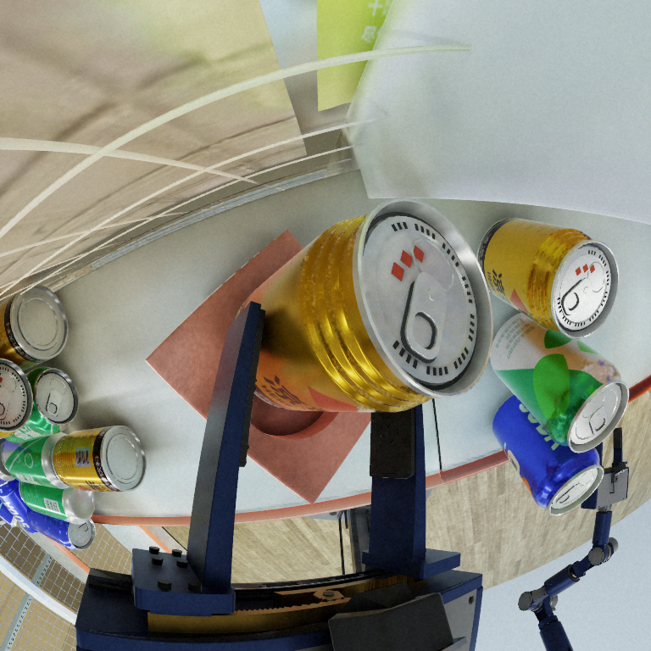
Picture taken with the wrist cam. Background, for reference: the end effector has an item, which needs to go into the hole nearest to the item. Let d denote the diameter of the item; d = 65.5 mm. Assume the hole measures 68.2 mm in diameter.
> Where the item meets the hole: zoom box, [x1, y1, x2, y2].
[110, 170, 480, 540]
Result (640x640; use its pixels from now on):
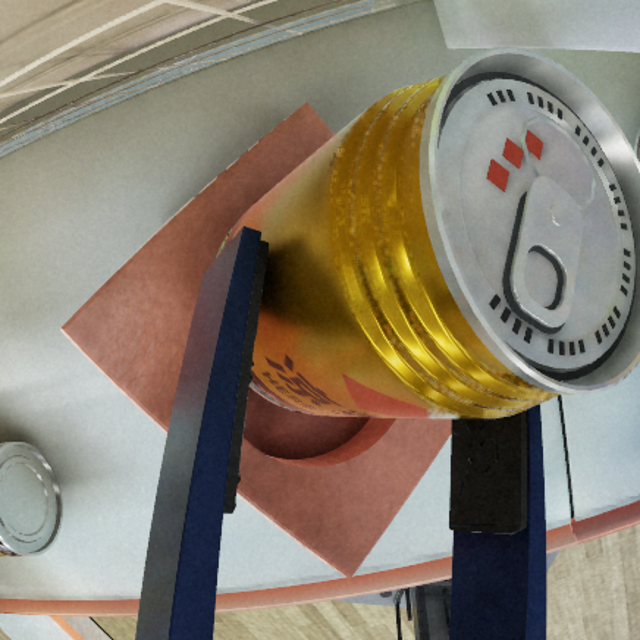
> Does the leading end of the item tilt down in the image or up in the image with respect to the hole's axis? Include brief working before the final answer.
Leading end at (318, 300)
50 mm back along its center line: (423, 263)
If it were straight, that would be at (425, 280)
The difference has a component of 17.3 px up in the image
At about 4.67 px/mm, that's 17.3 / 4.67 = 3.7 mm
Its rear end leans asin(3.7 / 50) = 4° that way, so its leading end points down in the image
Answer: down
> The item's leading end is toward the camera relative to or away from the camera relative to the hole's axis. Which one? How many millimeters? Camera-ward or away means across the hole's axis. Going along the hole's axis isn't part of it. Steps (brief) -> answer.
Leading end at (318, 300), hole at (321, 353)
Gap along the axis ≈ 5.0 mm
Pushed straight in, it lands at (310, 302)
Its miss has a component of 5.5 px toward the camera
Scale that way ≈ 3.02 px/mm
Offset = 5.5 / 3.02 = 1.8 mm
Answer: 1.8 mm toward
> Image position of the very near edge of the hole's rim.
(210, 365)
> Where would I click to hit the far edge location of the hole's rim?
(413, 341)
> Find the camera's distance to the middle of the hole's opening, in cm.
16.8 cm
